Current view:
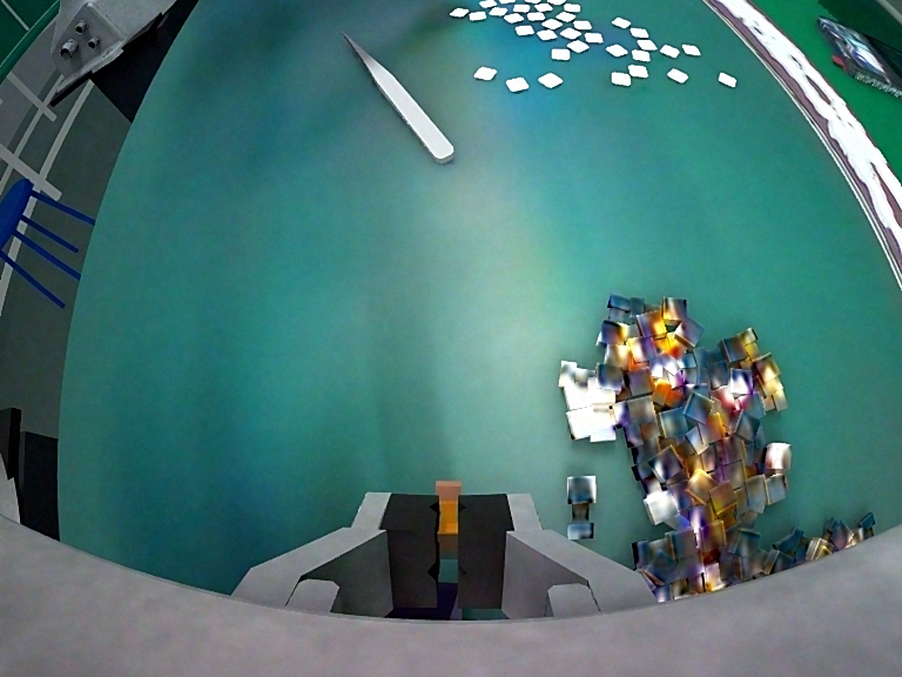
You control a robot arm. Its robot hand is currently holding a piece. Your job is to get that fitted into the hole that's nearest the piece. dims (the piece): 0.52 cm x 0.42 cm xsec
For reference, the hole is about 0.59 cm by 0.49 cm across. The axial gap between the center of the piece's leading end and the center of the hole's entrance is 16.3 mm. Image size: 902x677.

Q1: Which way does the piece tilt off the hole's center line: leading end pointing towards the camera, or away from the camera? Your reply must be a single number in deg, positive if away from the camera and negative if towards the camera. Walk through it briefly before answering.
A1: Leading end at (449, 553)
10 mm back along its center line: (448, 515)
If it were straight, that would be at (448, 511)
The difference has a component of 3.7 px towards the camera
At about 1.72 px/mm, that's 3.7 / 1.72 = 2.2 mm
Its back end leans asin(2.2 / 10) = 13° that way, so its leading end points away from the camera
Answer: 13

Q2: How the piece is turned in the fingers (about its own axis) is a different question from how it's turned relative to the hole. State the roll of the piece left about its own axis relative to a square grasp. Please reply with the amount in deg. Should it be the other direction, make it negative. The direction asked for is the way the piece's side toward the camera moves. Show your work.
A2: Across its leading end, its midline runs from (436, 553) to (461, 553)
Square in the fingers, that would run from (436, 553) to (461, 553)
So it's rolled about 0°
Answer: 0

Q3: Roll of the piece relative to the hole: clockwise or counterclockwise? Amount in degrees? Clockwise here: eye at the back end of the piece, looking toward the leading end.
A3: counterclockwise, 8 degrees

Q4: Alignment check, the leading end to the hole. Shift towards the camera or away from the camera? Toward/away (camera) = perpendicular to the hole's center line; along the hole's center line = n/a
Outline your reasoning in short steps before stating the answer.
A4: Leading end at (449, 553), hole at (419, 621)
Gap along the axis ≈ 16.3 mm
Pushed straight in, it lands at (450, 614)
Its miss has a component of 5.9 px away from the camera
Scale that way ≈ 2.4 px/mm
Offset = 5.9 / 2.4 = 2.5 mm
Answer: towards

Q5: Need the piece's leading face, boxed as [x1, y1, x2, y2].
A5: [436, 547, 461, 559]

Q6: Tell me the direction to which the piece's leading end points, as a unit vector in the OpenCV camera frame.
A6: [0.01, 0.98, 0.18]

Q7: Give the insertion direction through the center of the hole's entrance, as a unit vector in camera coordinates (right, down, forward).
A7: [0.02, 1.00, -0.04]

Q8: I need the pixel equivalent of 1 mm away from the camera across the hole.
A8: 2.4

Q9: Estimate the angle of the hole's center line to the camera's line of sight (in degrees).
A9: 55 degrees

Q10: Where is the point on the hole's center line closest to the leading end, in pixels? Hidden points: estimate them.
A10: (415, 559)
